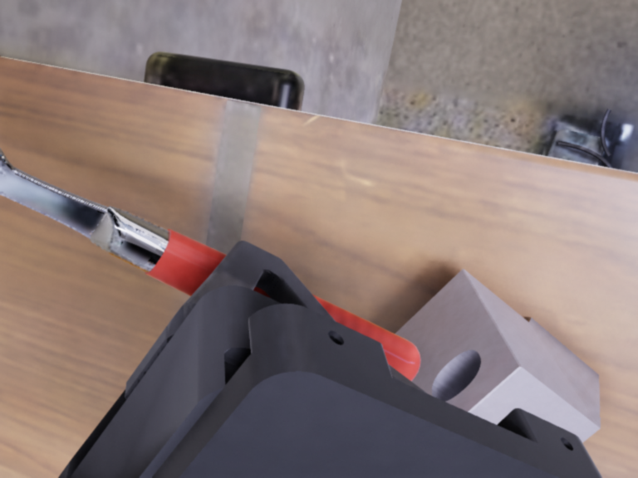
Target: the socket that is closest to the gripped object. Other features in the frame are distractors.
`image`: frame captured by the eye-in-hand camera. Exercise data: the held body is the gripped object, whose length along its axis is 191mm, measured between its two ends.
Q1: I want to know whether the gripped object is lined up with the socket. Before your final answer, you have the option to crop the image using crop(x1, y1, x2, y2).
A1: crop(370, 340, 500, 470)
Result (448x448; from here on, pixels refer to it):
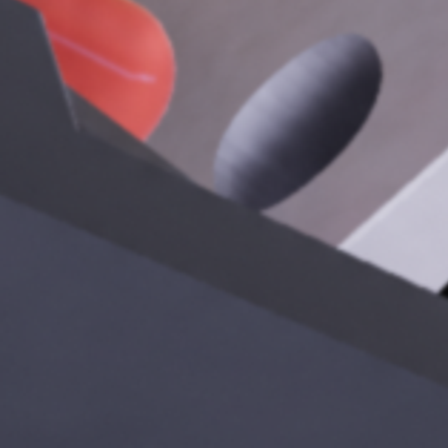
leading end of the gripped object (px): (139, 113)
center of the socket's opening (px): (295, 123)
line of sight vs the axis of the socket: 54°
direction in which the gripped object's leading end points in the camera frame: [0.79, 0.44, 0.42]
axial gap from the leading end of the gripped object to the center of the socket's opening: 12.2 mm
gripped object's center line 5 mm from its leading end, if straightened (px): (100, 85)
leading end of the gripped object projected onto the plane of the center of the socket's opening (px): (233, 180)
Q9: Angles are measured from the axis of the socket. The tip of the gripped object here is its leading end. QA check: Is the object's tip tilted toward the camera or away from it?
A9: The tip is tilted 4° away from the camera.
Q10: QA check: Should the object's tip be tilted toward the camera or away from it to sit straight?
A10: The tip should be tilted 4° toward the camera.
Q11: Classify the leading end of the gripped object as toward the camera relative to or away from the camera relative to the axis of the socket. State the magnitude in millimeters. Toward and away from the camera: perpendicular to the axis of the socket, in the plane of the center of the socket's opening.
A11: 2.8 mm away
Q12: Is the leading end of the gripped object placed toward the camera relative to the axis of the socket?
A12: no
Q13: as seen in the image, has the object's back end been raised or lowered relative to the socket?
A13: it's been lowered.
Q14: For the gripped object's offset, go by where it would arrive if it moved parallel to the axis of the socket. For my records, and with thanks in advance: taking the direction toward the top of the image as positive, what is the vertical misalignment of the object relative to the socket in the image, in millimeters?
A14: -7.5 mm
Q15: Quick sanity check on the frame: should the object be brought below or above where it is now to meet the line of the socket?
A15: Above
